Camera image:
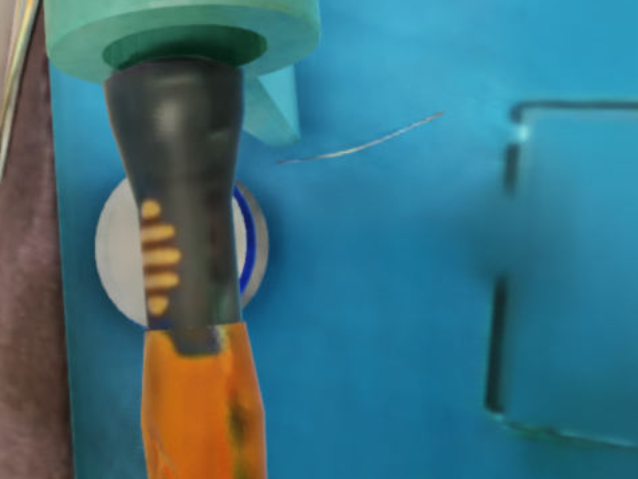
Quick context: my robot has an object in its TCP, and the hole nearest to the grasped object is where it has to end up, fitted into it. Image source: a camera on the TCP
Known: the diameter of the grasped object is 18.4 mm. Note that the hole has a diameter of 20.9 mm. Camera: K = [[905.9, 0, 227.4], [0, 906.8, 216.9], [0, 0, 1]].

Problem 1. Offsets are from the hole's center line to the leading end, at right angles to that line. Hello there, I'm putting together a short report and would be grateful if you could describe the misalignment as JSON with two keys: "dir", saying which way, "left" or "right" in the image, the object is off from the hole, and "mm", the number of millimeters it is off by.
{"dir": "left", "mm": 1.7}

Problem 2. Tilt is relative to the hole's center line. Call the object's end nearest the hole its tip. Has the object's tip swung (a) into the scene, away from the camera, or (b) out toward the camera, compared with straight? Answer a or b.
b

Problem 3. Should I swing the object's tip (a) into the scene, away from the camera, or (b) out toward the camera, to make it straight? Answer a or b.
a

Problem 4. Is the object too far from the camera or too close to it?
Too far from the camera, by 3.2 mm.
